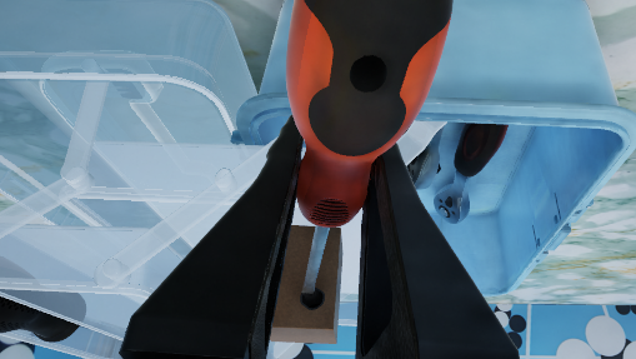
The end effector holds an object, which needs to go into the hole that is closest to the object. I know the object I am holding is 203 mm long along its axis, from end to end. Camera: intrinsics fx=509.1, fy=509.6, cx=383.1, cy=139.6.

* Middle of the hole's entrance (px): [312, 297]
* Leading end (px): [306, 295]
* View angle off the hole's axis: 14°
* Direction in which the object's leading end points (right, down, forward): [-0.19, 0.55, 0.81]
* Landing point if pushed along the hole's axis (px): [307, 296]
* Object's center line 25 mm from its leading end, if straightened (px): [302, 281]
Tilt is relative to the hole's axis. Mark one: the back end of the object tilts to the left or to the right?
right
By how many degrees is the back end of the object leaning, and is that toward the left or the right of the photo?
8°, toward the right.
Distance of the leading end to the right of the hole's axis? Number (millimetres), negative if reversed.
-2.6
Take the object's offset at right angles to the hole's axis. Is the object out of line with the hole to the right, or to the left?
left
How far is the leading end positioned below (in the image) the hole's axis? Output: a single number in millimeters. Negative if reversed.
-0.7
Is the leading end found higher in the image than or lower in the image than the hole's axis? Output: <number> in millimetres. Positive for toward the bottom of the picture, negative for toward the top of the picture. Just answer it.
-0.7
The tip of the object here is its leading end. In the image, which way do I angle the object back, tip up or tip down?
Tip up
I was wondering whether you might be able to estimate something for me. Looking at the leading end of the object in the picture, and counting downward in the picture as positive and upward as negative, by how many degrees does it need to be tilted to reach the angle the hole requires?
-4°
